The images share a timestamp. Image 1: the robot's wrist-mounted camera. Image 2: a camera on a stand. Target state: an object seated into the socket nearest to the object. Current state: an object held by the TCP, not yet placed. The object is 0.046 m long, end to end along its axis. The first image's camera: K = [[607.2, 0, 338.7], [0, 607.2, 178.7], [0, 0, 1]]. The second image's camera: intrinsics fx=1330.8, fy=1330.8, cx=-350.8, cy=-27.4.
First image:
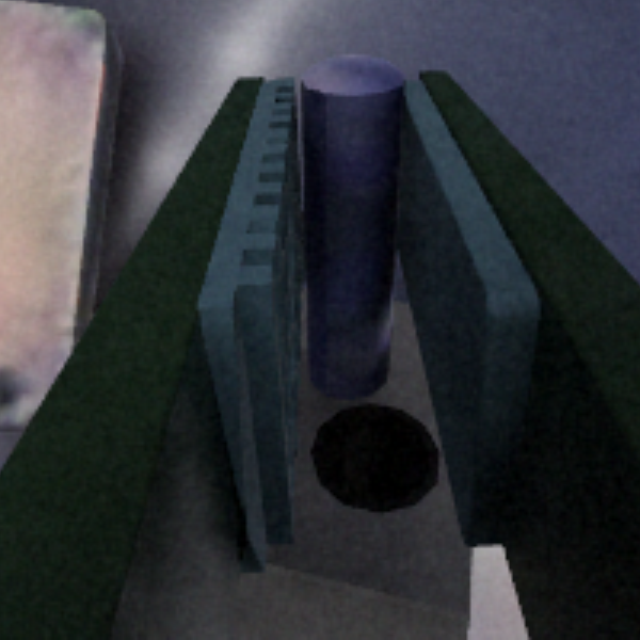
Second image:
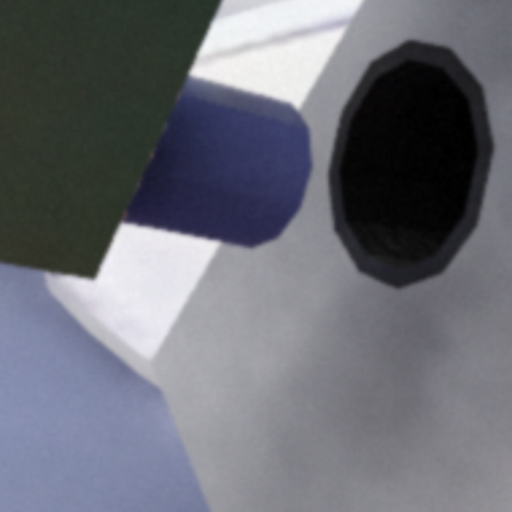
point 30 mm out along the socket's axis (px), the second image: (74, 117)
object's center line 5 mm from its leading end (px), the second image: (217, 162)
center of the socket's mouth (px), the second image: (403, 163)
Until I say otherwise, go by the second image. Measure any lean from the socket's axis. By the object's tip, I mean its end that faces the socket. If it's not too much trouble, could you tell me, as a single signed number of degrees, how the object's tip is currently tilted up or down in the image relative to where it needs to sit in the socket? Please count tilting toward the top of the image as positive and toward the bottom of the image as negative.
-3.9°
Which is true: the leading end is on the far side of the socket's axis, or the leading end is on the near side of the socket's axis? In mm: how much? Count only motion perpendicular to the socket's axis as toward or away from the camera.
near side, 3.9 mm
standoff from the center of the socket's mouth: 14.3 mm
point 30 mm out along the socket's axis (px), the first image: (384, 283)
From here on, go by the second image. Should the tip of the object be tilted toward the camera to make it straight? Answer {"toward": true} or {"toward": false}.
{"toward": true}
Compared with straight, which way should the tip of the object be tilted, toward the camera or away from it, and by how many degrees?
Toward the camera, 3.2°
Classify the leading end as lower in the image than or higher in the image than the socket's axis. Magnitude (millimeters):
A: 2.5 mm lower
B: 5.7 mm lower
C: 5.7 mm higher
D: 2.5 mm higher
A
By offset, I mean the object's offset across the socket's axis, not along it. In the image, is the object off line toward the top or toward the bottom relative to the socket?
Toward the bottom
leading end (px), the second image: (271, 174)
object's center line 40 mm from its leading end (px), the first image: (350, 118)
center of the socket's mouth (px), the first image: (375, 452)
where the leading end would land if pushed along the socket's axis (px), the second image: (431, 196)
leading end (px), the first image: (348, 373)
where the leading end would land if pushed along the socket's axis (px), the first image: (346, 448)
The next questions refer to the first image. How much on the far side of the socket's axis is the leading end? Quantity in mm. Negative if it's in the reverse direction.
0.4
